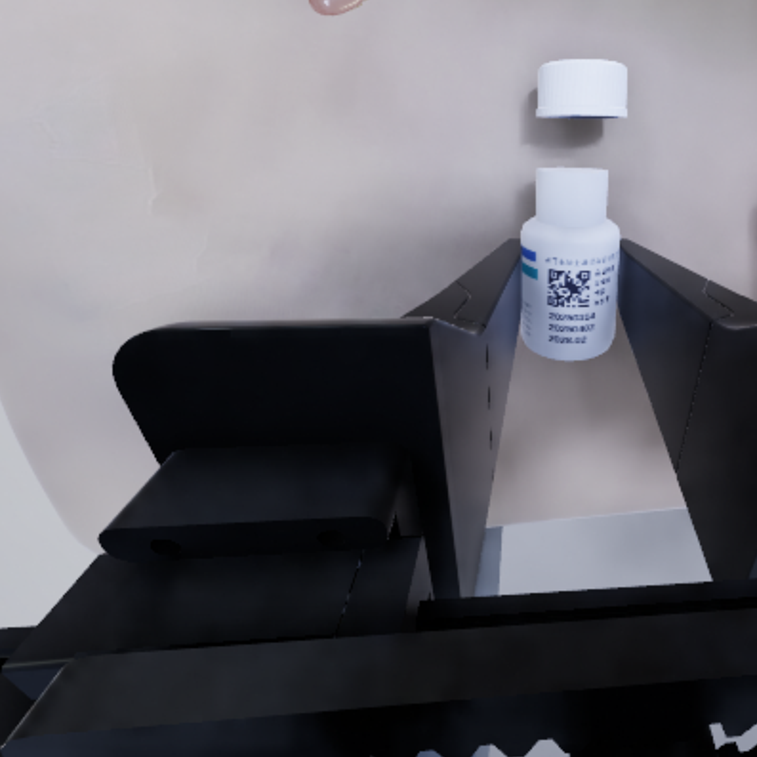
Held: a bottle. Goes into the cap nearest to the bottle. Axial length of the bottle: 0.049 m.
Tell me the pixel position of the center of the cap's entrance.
(581, 116)
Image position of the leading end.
(572, 169)
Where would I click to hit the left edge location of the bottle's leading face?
(536, 169)
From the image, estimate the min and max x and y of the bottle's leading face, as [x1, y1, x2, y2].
[536, 167, 608, 172]
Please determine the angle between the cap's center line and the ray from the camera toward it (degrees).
88
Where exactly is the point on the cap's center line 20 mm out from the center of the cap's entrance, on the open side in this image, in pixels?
(579, 188)
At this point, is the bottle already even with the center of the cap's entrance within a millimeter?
no
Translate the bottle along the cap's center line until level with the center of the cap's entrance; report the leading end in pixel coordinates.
(573, 115)
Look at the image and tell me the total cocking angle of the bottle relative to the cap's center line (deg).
2
